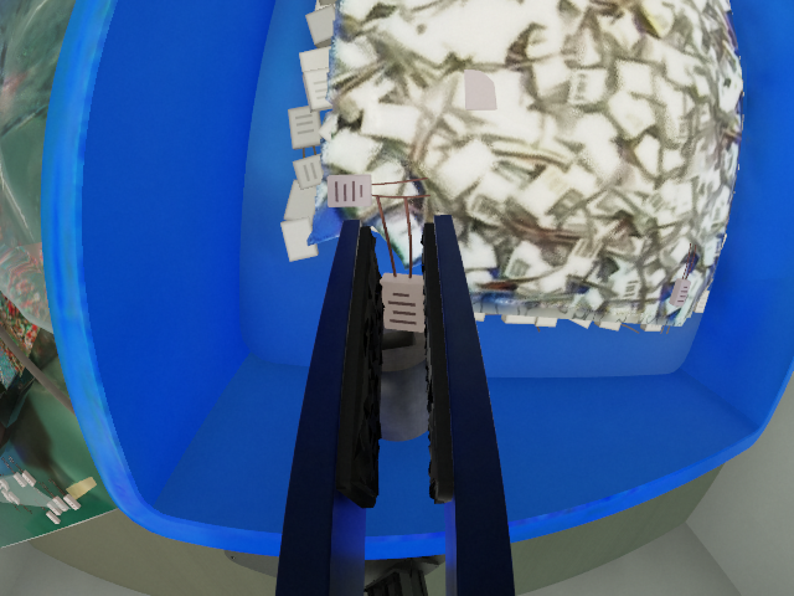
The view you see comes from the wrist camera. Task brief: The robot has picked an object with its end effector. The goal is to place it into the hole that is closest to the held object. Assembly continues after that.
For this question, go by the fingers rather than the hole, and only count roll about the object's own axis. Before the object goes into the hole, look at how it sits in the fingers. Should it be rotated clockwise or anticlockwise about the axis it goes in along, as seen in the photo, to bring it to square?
It should be rotated anticlockwise.
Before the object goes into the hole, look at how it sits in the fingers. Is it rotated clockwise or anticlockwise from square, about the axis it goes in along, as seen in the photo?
It's rotated clockwise from square.
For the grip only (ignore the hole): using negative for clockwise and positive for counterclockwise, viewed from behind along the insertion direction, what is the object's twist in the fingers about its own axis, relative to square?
-13.0°
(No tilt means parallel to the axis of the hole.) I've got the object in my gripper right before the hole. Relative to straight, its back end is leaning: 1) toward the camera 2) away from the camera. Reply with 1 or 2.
1
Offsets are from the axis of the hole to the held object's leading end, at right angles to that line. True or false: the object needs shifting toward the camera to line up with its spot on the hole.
True
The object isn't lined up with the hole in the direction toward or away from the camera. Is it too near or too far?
Too far
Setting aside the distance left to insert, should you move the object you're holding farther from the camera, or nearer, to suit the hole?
Nearer
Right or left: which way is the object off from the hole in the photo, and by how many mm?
Right, 4 mm
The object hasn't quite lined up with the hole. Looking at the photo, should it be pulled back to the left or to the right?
It should be pulled back to the left.
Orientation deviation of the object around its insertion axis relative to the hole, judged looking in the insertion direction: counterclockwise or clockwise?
clockwise
